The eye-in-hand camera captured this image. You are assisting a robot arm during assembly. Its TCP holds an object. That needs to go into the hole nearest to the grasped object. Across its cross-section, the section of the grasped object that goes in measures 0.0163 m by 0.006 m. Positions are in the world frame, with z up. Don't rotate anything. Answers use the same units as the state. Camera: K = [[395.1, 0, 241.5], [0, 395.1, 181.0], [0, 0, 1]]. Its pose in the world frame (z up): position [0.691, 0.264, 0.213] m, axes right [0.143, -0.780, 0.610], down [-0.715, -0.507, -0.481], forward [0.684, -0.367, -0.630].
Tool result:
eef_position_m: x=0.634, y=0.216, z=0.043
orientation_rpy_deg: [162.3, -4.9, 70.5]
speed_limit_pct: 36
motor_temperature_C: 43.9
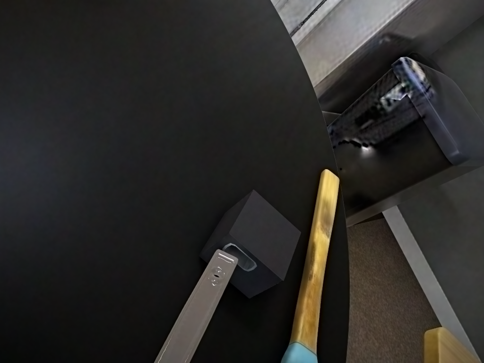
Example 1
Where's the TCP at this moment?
x=0.634, y=0.216, z=0.043
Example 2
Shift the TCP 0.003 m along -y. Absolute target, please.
x=0.634, y=0.213, z=0.043
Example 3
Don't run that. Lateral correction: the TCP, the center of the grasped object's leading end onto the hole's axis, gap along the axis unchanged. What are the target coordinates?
x=0.632, y=0.209, z=0.046
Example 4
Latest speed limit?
36%
